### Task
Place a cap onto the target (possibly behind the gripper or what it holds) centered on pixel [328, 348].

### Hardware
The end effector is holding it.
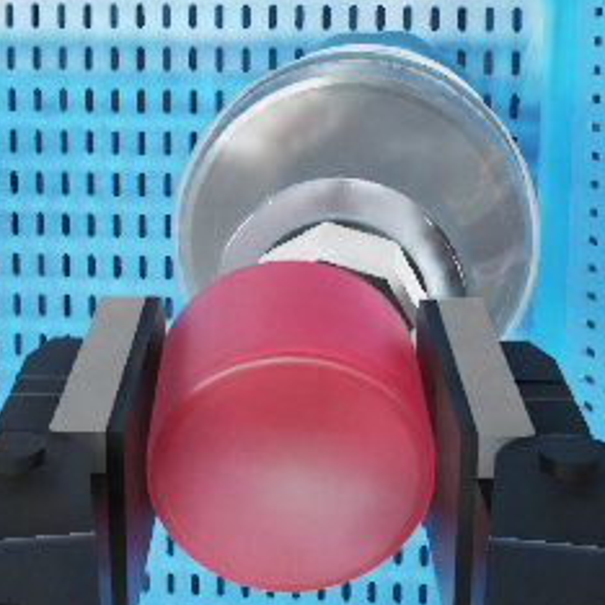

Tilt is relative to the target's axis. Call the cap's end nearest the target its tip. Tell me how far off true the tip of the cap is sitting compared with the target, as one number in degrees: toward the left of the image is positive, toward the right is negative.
9°

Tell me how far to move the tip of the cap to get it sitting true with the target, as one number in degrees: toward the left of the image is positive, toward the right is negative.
-9°

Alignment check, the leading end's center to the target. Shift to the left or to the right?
Right

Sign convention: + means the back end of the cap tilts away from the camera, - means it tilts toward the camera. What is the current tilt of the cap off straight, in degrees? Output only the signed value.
+12

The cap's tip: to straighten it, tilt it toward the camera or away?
Away, by 12°.
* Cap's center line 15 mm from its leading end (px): x=290, y=448
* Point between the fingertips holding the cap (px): x=290, y=400
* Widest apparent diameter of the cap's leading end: 259 px
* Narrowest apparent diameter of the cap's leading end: 227 px
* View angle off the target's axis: 15 degrees
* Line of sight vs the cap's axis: 29 degrees
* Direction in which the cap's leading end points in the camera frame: [-0.01, -0.37, 0.93]

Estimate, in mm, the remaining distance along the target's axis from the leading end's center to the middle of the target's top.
Hard to tell from nearly end-on: probably 2 to 19 mm. A look from the side would help.
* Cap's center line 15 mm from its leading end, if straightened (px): x=276, y=416
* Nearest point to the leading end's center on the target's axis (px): x=326, y=358
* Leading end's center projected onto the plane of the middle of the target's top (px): x=291, y=367
